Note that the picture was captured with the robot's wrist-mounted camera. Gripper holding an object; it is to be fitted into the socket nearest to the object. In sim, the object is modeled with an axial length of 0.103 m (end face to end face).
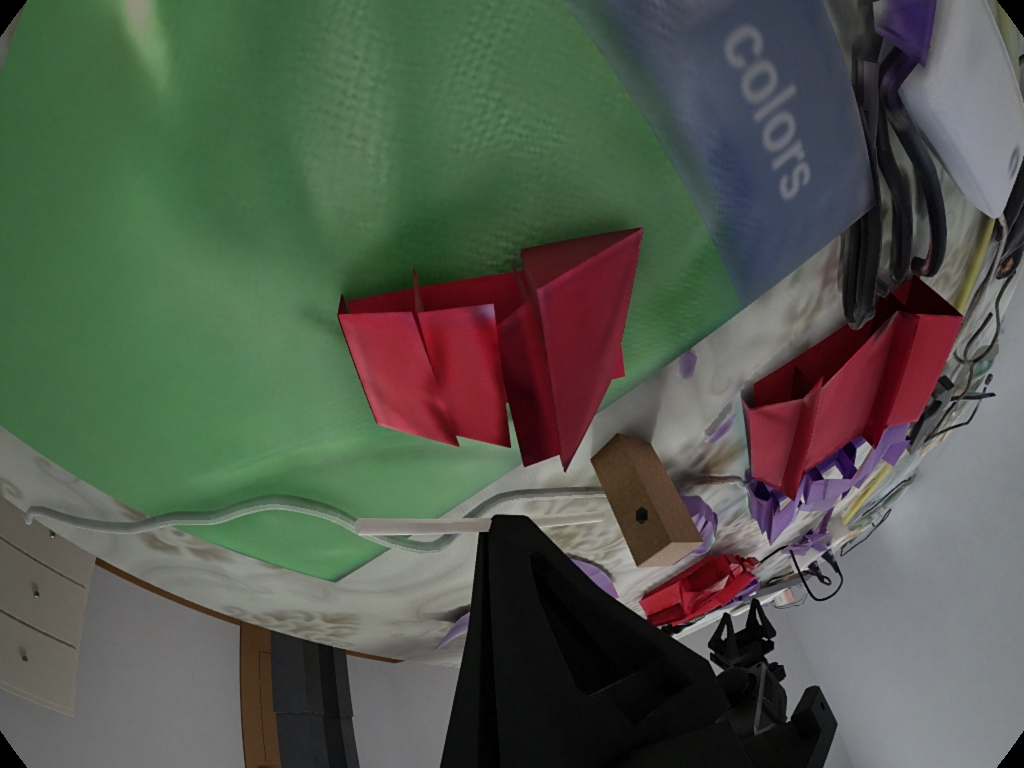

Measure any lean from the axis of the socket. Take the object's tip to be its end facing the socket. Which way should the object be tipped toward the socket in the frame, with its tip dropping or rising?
dropping
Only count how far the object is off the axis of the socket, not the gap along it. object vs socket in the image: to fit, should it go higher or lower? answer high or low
high
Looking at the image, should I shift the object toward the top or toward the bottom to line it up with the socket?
Shift it toward the top of the image.
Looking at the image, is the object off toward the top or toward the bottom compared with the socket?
It's off toward the bottom of the image.
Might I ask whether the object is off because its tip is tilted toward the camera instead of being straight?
No
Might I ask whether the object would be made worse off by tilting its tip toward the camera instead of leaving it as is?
No
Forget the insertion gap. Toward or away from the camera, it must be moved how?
Toward the camera
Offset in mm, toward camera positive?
-9 mm
